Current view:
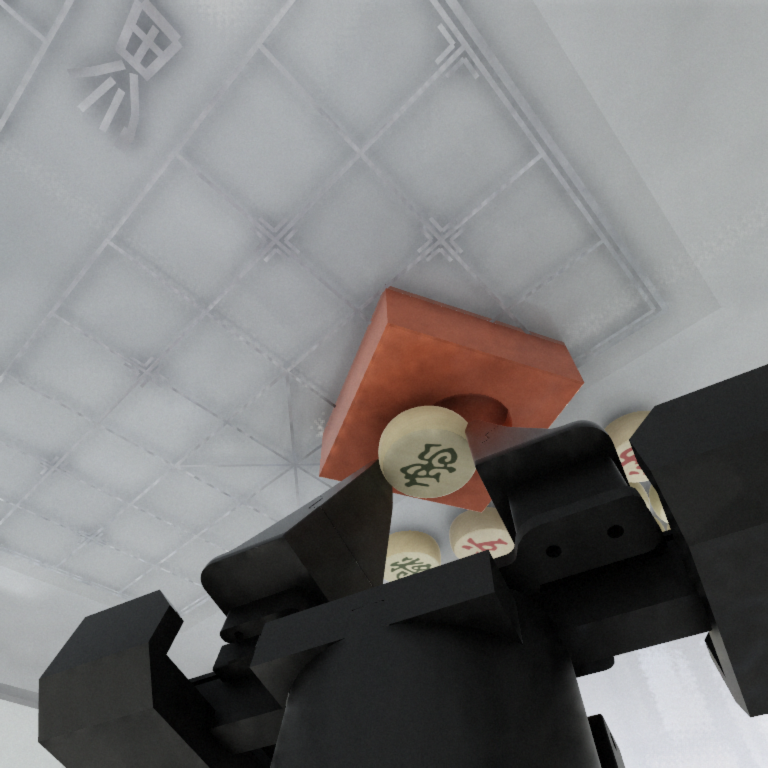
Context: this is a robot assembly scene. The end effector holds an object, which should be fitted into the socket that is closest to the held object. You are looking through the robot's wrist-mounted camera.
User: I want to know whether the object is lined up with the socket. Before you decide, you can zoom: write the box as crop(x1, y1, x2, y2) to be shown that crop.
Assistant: crop(250, 290, 520, 560)
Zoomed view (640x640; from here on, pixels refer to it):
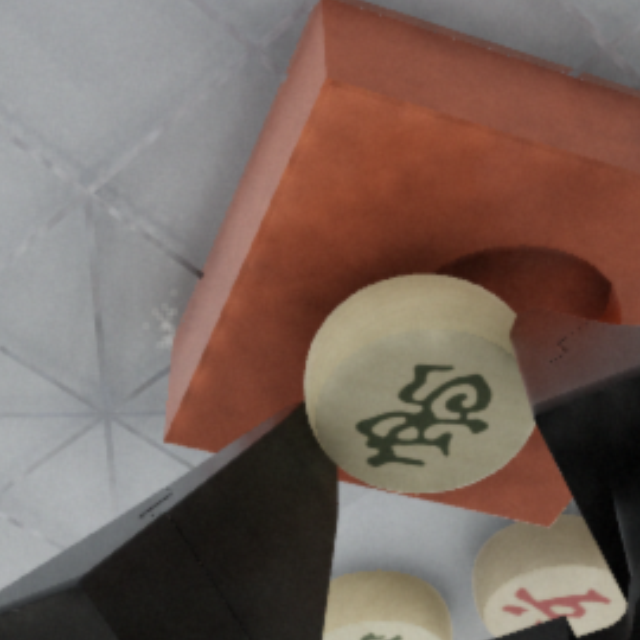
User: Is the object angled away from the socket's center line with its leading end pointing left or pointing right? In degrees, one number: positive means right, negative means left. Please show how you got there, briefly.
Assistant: Leading end at (418, 358)
10 mm back along its center line: (423, 400)
If it were straight, that would be at (424, 405)
The difference has a component of 0.7 px right
At about 6.52 px/mm, that's 0.7 / 6.52 = 0.1 mm
Its back end leans asin(0.1 / 10) = 1° that way, so its leading end points left
=> -1
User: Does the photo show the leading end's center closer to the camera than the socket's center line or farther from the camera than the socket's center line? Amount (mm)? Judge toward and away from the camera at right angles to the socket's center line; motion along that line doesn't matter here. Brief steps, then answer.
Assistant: Leading end at (418, 358), socket at (507, 331)
Gap along the axis ≈ 5.9 mm
Pushed straight in, it lands at (415, 332)
Its miss has a component of 12.9 px closer to the camera
Scale that way ≈ 4.33 px/mm
Offset = 12.9 / 4.33 = 3.0 mm
=> 3.0 mm closer
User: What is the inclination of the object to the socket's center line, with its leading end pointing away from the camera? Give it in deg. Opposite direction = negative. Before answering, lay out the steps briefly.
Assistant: If it were straight, the object would be seen about 46° from end-on
It's seen about 41° from end-on
Its back end leans 46 - 41 = 5° closer to the camera, so its leading end points farther from the camera
=> 5
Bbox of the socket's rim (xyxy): [394, 245, 621, 408]
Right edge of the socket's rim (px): (621, 314)
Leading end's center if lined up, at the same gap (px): (512, 357)
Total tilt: 5 degrees
